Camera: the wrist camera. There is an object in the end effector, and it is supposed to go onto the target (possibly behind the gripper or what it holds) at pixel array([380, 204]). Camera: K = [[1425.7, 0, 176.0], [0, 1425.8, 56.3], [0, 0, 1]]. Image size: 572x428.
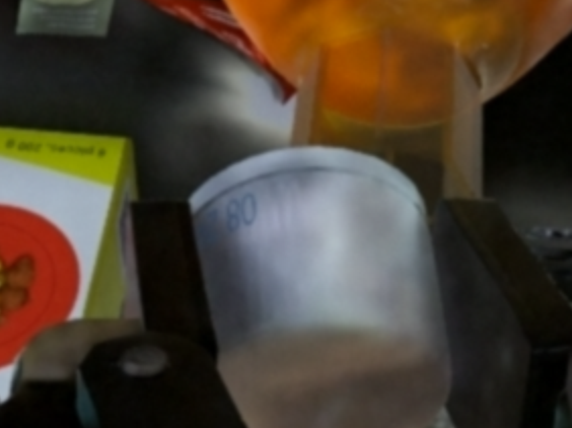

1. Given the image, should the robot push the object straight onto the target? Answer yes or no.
No. Tilt the object's tail end 10° to the left, pivoting on its leading end. Shift the object 9.8 mm to the right and 7.5 mm further from the camera. Then guide it straight on.
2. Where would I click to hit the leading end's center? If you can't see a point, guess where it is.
(300, 232)
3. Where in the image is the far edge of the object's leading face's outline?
(297, 310)
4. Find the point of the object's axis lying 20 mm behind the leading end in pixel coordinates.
(316, 369)
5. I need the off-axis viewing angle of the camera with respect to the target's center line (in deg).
50°
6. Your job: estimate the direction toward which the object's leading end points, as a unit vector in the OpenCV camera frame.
[-0.03, -0.68, 0.74]
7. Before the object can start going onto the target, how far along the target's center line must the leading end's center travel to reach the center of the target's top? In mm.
12.0 mm
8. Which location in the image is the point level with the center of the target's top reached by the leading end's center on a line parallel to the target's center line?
(307, 159)
